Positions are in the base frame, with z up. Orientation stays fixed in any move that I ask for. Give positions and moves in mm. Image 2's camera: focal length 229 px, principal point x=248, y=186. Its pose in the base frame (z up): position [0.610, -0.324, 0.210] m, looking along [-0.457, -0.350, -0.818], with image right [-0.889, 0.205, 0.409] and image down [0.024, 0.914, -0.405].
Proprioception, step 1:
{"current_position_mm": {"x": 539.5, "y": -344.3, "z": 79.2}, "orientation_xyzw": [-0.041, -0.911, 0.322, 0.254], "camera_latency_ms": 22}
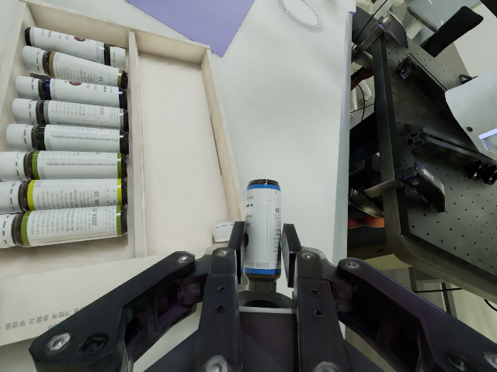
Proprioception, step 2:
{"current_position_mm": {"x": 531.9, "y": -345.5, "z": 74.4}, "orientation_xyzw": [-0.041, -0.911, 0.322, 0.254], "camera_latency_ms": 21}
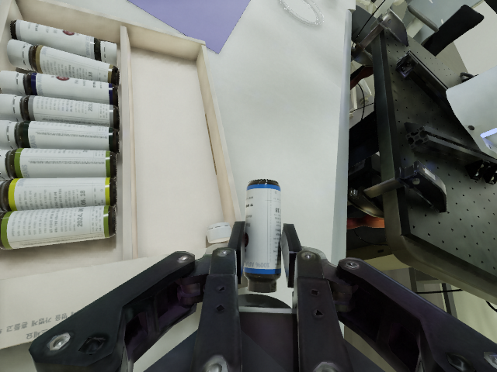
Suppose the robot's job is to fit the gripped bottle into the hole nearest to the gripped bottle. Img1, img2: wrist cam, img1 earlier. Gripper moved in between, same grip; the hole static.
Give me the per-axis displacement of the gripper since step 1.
{"x": -7.6, "y": -1.2, "z": -4.8}

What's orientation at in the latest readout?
[-0.041, -0.911, 0.322, 0.254]
